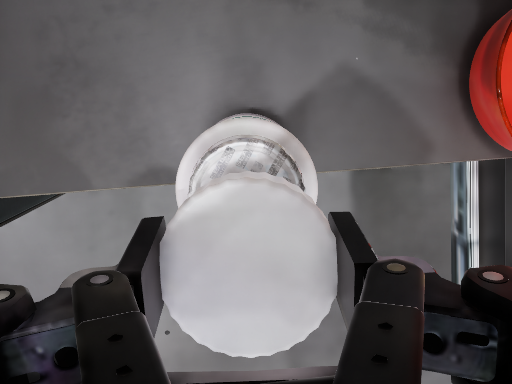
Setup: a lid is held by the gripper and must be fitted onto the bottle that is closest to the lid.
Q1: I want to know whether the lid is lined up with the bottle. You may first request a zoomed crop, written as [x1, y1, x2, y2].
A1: [80, 40, 370, 330]
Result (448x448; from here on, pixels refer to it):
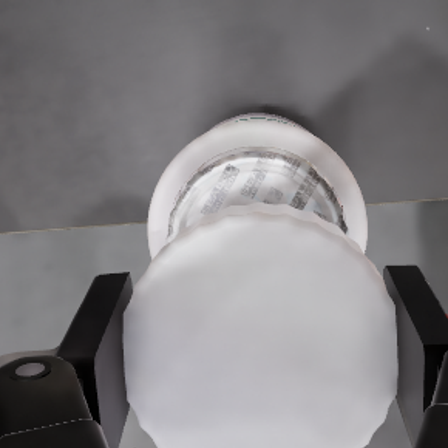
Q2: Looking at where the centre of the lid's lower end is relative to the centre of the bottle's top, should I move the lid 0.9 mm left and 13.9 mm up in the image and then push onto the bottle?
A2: No. Tilt the lid's back end 3 degrees down in the image, pivoting on its leading end. Then make that move, and guide it straight on.
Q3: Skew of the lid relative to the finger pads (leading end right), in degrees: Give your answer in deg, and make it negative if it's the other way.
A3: 1
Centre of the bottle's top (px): [257, 243]
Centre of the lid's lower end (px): [261, 331]
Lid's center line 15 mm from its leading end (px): [260, 349]
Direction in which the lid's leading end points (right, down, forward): [0.00, -0.10, 1.00]
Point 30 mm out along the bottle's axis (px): [257, 269]
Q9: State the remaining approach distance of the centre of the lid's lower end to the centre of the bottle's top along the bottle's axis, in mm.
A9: Hard to tell from nearly end-on: roughly 17 to 37 mm. A look from the side would help.
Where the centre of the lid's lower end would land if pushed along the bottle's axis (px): [261, 303]
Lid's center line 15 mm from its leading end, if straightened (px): [262, 354]
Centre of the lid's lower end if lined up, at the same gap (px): [257, 262]
